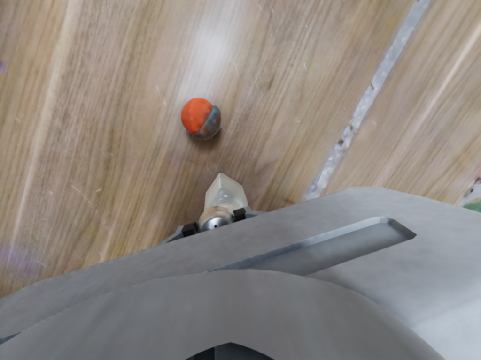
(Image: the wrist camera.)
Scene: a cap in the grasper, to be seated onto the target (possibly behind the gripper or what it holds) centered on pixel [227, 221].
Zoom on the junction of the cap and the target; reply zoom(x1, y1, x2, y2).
zoom(170, 180, 270, 280)
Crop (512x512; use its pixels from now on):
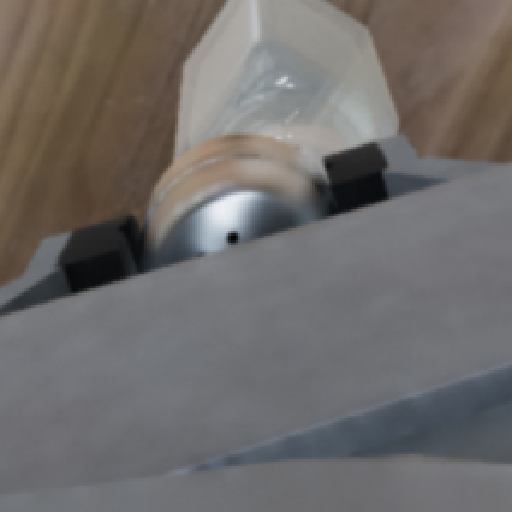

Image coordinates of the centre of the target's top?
(295, 210)

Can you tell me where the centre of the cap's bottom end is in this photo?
(242, 225)

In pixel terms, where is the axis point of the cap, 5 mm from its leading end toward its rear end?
(242, 237)

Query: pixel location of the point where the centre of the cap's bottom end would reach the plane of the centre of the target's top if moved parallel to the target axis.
(242, 211)

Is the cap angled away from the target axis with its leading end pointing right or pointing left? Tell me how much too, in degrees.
0.8° left

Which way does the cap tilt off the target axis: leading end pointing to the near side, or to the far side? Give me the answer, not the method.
far side

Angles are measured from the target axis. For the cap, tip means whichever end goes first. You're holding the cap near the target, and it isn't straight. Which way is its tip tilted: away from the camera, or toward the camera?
away

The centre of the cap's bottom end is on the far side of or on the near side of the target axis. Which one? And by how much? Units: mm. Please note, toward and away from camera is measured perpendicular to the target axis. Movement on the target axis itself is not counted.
1 mm to the near side

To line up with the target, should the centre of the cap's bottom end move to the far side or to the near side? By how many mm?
1 mm to the far side

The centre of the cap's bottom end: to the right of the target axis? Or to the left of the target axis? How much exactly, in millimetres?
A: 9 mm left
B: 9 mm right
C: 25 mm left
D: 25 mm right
A

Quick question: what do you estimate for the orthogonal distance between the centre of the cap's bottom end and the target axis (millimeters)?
9

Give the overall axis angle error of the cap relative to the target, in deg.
7.3
